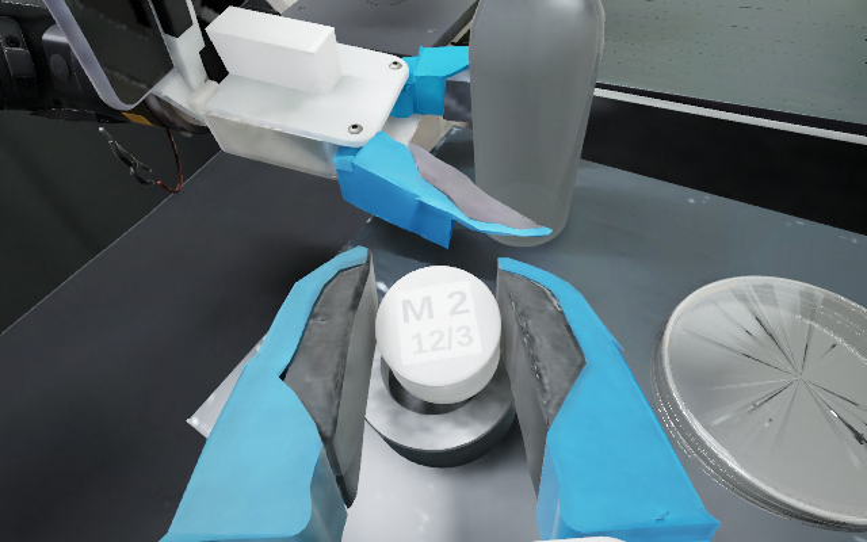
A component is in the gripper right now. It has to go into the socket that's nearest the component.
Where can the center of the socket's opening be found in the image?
(434, 359)
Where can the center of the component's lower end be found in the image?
(443, 345)
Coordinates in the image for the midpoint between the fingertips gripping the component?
(437, 279)
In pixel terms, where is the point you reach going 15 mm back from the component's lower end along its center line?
(440, 333)
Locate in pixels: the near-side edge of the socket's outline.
(448, 412)
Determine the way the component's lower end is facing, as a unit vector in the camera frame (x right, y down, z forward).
[0.10, 0.45, 0.89]
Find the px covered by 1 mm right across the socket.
2.5
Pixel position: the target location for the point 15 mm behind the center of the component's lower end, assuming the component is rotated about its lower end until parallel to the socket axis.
(439, 326)
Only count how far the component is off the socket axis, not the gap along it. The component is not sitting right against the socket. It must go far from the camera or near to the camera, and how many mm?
Far from the camera, by 1.9 mm.
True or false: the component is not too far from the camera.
True
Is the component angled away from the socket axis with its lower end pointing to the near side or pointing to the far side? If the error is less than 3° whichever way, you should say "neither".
far side
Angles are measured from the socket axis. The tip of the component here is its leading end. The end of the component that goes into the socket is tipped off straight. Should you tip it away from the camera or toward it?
toward
